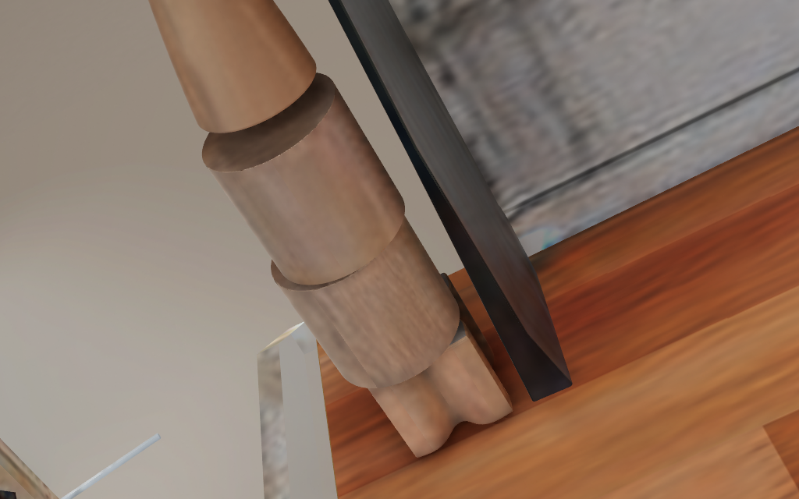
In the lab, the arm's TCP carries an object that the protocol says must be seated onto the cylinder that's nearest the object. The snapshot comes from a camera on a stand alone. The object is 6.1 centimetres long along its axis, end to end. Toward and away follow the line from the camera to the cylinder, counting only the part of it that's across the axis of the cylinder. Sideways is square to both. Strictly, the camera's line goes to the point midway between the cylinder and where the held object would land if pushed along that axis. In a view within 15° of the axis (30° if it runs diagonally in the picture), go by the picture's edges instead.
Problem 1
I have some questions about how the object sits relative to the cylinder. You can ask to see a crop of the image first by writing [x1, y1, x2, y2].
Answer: [170, 0, 440, 270]
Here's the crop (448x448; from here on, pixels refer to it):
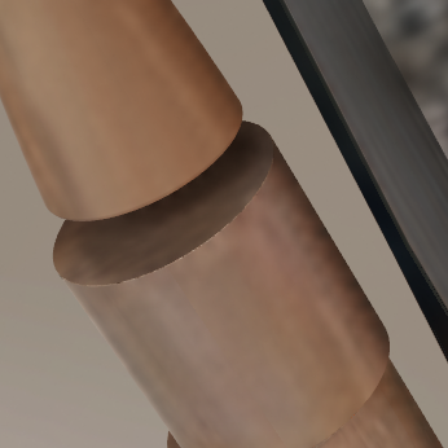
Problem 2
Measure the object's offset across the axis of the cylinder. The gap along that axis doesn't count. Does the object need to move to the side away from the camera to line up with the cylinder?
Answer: Yes
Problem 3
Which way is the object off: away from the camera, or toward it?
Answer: toward
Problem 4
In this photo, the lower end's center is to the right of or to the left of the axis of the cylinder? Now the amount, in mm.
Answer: 1 mm right
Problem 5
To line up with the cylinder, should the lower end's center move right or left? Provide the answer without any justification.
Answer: Left
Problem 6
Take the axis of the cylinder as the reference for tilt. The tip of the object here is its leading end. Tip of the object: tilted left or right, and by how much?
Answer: Left by 4°
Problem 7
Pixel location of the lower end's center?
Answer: [144, 155]
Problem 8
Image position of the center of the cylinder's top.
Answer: [161, 200]
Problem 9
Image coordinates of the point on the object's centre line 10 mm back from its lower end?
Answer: [102, 80]
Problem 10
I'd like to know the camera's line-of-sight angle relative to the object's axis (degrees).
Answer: 66
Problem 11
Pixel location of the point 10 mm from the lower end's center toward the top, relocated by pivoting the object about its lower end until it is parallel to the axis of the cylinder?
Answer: [97, 83]
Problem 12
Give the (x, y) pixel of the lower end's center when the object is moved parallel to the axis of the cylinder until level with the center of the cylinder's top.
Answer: [174, 202]
